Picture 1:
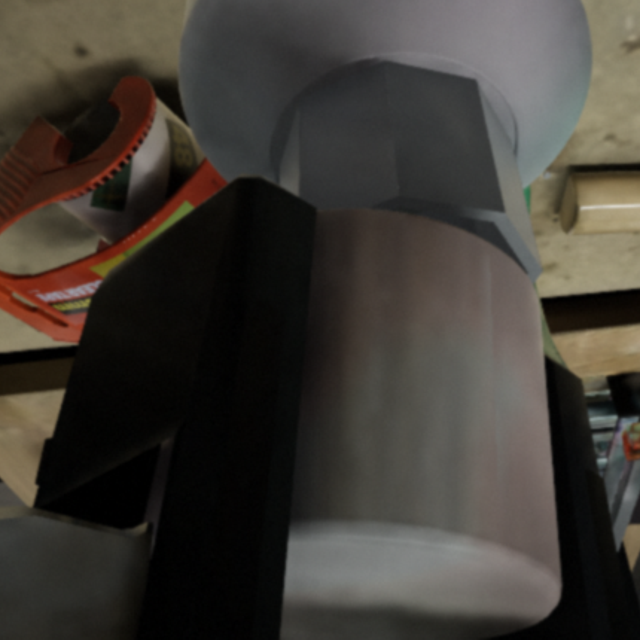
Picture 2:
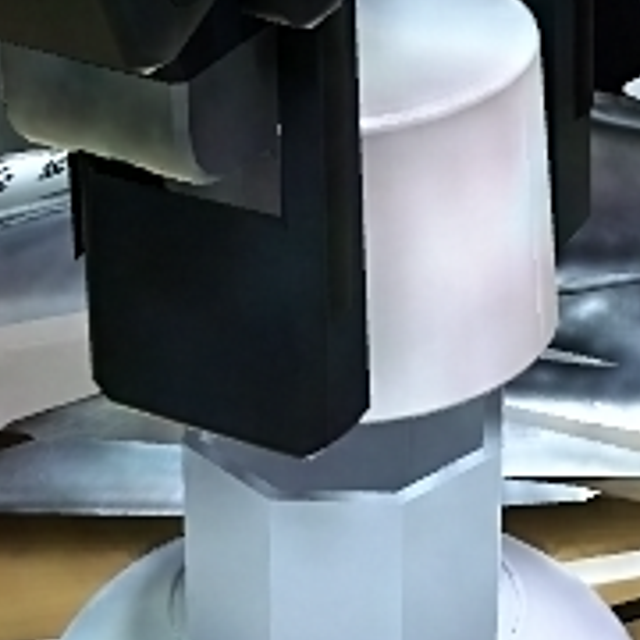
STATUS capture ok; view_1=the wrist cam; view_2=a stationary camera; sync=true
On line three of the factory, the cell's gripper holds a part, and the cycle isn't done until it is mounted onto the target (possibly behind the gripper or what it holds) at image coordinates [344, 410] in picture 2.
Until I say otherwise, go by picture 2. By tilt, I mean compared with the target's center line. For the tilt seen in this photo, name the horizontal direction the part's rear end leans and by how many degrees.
Left, 4°
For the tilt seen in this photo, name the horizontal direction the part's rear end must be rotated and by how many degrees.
Right, 4°
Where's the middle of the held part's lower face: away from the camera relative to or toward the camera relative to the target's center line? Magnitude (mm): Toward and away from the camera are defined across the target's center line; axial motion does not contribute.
Away, 4.9 mm
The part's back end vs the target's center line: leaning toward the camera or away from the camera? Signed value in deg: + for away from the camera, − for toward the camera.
6
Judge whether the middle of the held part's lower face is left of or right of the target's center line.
Right
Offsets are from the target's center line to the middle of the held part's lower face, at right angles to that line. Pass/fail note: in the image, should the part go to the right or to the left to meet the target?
To the left
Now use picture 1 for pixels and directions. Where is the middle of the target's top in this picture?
(410, 286)
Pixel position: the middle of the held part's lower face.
(368, 313)
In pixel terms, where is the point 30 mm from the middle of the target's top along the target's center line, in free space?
(445, 601)
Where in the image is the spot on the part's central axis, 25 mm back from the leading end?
(346, 595)
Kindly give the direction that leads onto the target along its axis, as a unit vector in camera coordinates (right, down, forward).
[-0.09, -0.74, 0.66]
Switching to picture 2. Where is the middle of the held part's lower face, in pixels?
(357, 330)
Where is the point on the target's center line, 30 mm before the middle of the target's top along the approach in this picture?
(342, 85)
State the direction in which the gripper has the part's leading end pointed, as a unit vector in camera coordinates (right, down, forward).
[0.08, 0.89, 0.46]
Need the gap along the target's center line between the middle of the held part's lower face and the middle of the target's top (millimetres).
4.4 mm
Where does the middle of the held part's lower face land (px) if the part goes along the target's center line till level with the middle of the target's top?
(357, 375)
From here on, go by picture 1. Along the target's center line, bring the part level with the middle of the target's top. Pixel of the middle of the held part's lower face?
(365, 276)
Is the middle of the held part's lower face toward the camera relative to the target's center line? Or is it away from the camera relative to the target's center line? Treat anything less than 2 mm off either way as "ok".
Toward
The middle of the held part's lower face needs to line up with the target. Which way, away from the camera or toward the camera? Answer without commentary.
Away
